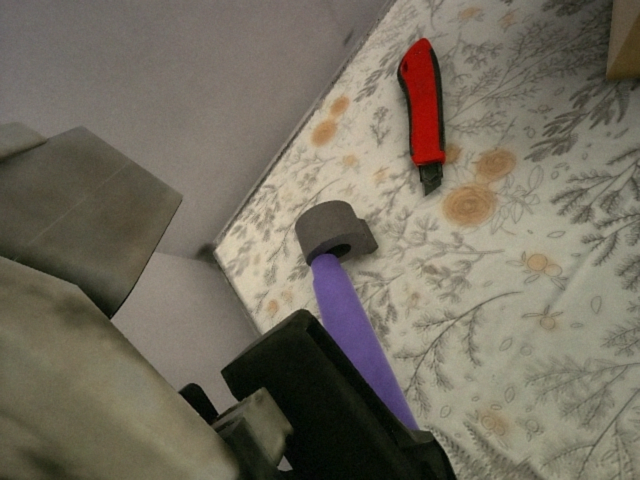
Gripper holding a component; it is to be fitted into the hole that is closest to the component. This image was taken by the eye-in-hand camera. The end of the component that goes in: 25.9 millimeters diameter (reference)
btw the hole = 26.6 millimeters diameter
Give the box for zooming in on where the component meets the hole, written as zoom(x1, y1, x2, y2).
zoom(270, 230, 420, 380)
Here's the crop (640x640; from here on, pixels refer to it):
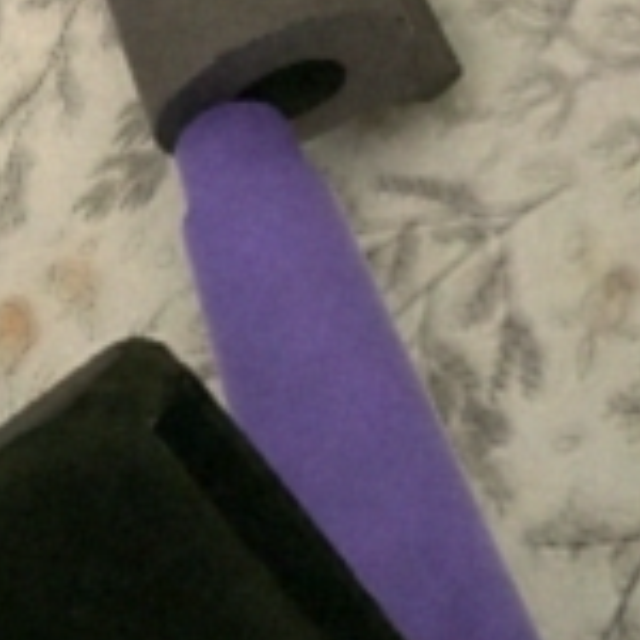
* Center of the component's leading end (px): (232, 142)
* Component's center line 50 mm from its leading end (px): (304, 343)
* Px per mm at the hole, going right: 4.8
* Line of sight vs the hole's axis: 66°
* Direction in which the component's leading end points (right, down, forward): [-0.24, -0.62, 0.75]
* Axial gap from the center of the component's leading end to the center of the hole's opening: 0.0050 m
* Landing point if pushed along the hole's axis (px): (224, 122)
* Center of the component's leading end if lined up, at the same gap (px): (296, 115)

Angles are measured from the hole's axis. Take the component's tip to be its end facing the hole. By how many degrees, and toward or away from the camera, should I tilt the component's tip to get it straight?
20 degrees, toward the camera.

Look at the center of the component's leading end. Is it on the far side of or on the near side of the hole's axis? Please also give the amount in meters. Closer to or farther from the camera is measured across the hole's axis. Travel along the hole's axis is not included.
Far side, 0.0008 m

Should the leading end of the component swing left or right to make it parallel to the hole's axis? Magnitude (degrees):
0°
